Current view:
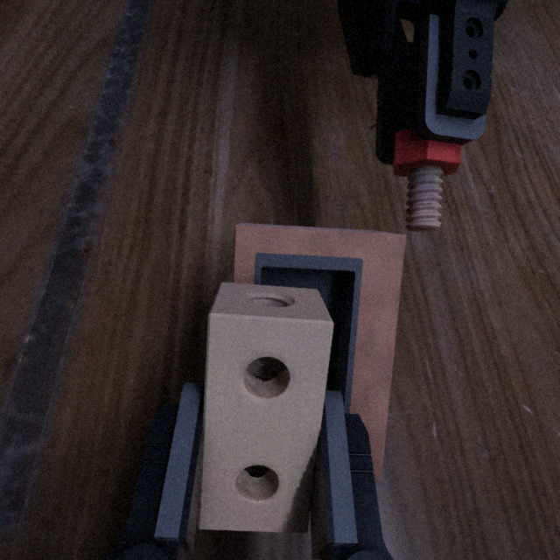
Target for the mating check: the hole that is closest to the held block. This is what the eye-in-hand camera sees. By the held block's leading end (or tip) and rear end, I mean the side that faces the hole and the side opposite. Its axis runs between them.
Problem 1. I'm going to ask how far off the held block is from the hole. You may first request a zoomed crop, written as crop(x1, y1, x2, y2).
crop(80, 200, 410, 530)
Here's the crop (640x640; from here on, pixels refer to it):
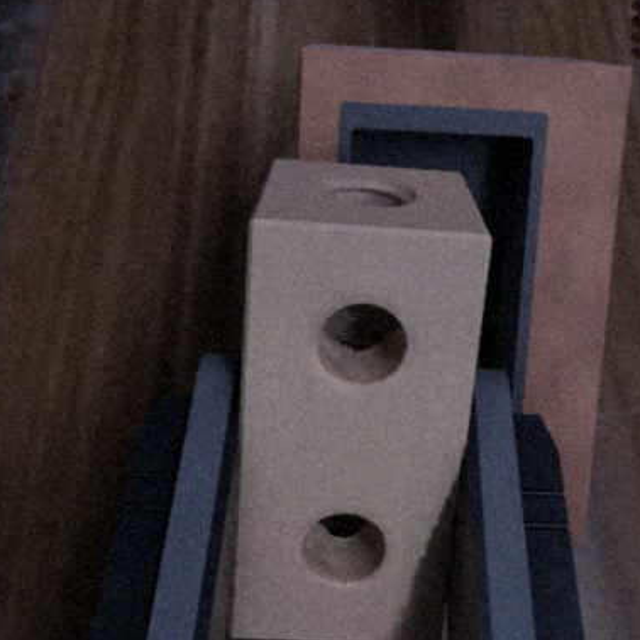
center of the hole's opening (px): (431, 312)

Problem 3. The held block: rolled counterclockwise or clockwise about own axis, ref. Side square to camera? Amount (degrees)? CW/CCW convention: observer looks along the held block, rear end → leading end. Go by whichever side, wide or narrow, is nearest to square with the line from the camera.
4° clockwise
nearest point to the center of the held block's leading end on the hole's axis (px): (434, 324)

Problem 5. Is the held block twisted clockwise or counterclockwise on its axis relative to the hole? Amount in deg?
2° clockwise

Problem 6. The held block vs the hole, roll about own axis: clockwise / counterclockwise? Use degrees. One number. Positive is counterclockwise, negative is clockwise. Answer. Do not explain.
-2
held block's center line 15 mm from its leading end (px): (352, 391)
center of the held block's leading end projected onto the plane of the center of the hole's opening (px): (352, 330)
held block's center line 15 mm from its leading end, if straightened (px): (352, 382)

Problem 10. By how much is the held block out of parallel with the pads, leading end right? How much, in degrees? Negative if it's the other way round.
0

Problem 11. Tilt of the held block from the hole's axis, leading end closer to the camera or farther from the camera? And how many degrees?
5° closer

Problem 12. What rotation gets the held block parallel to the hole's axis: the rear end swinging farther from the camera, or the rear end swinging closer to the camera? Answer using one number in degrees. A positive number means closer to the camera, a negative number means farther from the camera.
5
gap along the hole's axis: 6.0 mm
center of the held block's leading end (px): (352, 343)

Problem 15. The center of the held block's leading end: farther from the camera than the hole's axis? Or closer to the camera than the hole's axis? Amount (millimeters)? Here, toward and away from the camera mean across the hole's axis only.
1.3 mm farther

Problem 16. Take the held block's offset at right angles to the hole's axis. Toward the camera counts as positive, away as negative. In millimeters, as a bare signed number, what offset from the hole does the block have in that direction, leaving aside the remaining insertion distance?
-1.3
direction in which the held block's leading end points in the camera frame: [-0.04, -0.25, 0.97]
